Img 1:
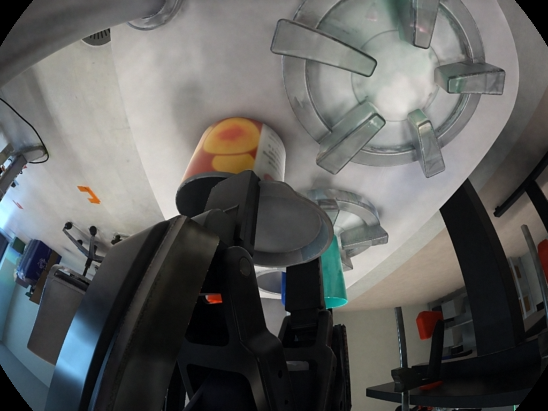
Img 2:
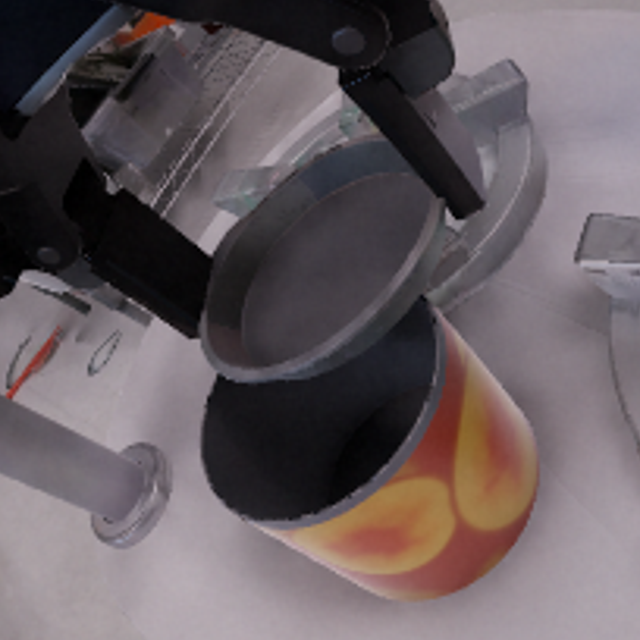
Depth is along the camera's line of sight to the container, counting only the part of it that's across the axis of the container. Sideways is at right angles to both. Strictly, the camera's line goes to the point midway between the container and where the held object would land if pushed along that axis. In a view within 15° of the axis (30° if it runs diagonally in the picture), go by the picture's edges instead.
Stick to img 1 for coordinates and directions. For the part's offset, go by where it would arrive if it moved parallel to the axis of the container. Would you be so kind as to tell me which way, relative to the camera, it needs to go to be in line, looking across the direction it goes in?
Away from the camera
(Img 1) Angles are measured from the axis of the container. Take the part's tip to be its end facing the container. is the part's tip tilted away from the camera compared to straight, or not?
yes
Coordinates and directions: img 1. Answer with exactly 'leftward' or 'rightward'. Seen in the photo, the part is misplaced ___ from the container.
rightward
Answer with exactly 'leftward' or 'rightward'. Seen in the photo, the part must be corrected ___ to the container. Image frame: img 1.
leftward
